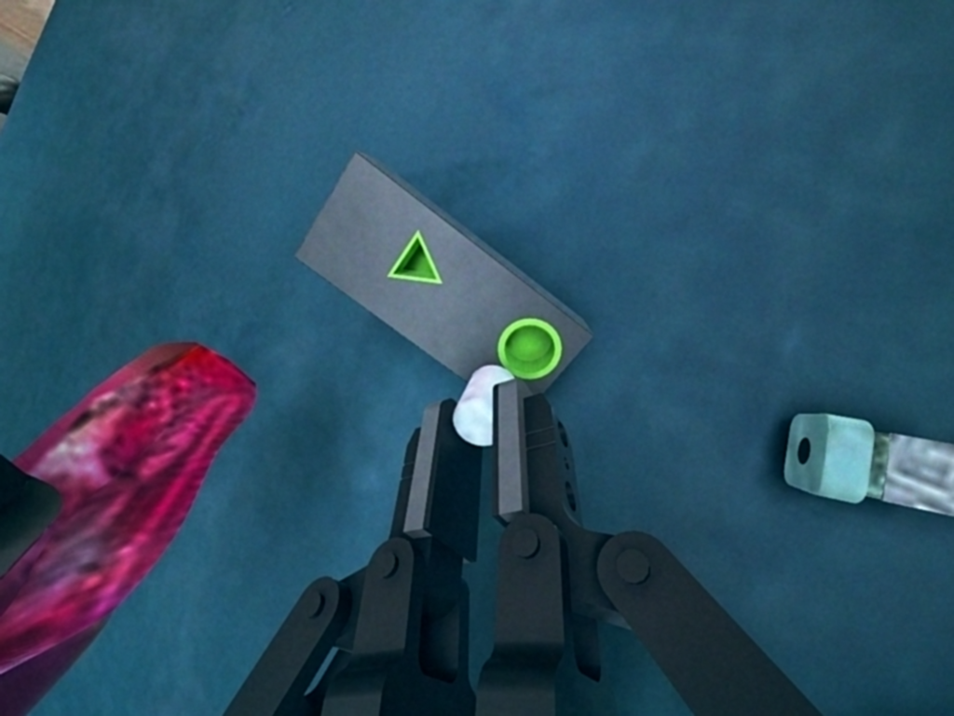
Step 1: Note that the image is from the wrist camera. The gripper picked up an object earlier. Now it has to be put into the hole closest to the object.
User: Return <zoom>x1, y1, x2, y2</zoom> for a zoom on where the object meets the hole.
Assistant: <zoom>380, 260, 590, 470</zoom>
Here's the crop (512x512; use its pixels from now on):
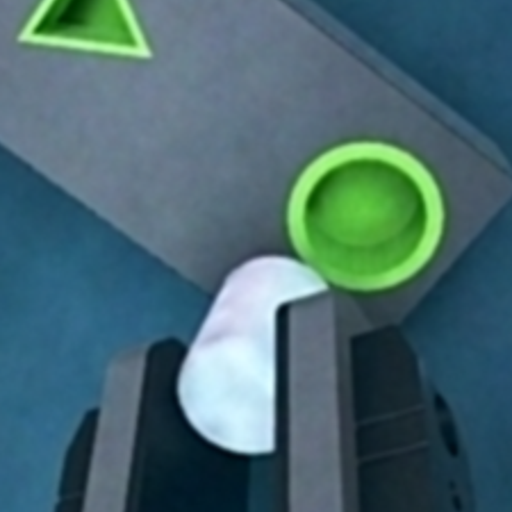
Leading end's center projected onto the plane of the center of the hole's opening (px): (282, 285)
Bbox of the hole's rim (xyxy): [303, 157, 427, 276]
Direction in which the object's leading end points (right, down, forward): [0.23, -0.44, 0.87]

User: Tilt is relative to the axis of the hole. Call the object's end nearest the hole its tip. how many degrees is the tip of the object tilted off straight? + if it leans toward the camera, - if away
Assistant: +9°

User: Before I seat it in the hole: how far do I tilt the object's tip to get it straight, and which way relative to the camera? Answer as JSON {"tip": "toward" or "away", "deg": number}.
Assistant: {"tip": "away", "deg": 9}
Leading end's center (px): (279, 305)
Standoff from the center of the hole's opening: 7.5 mm

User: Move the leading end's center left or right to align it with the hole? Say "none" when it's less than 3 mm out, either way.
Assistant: Right

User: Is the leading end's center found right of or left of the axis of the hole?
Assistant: Left
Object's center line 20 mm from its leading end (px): (243, 396)
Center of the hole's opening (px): (364, 218)

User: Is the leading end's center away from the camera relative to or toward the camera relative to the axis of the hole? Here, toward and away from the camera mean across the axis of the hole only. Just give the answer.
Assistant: Away

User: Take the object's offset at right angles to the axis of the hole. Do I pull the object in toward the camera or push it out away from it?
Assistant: Pull it in toward the camera, 9.3 mm.
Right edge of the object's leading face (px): (338, 311)
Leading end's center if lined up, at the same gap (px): (366, 235)
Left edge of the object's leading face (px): (221, 299)
